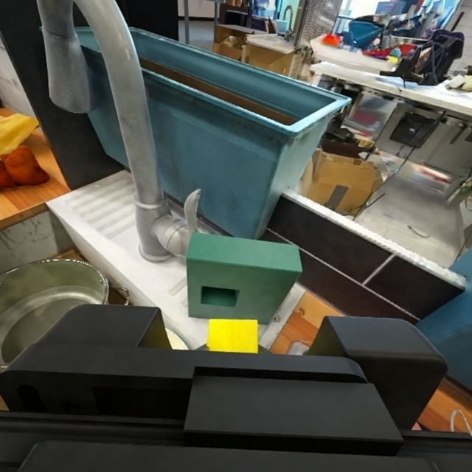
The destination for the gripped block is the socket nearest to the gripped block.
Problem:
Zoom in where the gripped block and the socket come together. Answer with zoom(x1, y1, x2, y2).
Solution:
zoom(170, 220, 330, 380)
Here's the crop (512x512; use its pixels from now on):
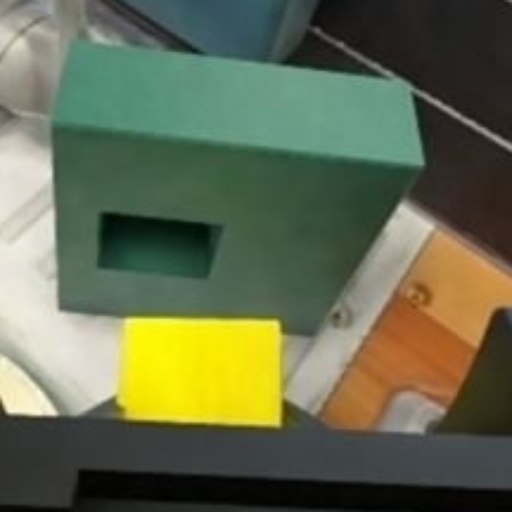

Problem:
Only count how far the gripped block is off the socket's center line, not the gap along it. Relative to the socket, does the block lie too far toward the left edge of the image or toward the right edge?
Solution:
It lies too far toward the right edge.

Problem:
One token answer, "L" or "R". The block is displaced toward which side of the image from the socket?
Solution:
R

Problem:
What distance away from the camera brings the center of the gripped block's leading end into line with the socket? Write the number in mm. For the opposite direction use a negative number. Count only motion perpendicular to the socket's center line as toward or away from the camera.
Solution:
21

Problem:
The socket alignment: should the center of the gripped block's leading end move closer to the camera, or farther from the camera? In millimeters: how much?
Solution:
farther, 21 mm

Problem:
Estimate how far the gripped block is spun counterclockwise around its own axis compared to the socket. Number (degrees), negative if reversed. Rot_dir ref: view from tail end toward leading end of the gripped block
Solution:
13

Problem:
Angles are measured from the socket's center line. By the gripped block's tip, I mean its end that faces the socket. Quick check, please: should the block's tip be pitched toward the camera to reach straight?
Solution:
No

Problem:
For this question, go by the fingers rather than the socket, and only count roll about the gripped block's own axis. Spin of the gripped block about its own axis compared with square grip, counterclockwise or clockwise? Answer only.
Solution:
counterclockwise

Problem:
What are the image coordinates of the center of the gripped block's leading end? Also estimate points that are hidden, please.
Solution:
[208, 337]

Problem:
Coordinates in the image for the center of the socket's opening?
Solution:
[156, 247]

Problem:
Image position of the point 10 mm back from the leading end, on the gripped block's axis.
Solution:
[206, 390]

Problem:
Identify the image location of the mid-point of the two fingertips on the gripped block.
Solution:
[198, 412]

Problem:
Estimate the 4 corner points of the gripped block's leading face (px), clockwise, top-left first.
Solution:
[124, 317], [279, 319], [281, 354], [150, 352]

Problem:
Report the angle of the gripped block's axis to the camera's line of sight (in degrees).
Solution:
77°

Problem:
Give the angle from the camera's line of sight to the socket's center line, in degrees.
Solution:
63°

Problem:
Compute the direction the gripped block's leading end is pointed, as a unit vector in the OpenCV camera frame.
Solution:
[0.04, -0.82, 0.57]

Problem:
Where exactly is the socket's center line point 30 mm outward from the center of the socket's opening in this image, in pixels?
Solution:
[143, 369]

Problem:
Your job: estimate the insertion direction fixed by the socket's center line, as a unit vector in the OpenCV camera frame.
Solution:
[0.05, -0.73, 0.68]

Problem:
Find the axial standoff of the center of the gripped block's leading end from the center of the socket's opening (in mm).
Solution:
30 mm

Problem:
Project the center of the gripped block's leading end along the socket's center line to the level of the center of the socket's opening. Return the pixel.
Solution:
[214, 209]
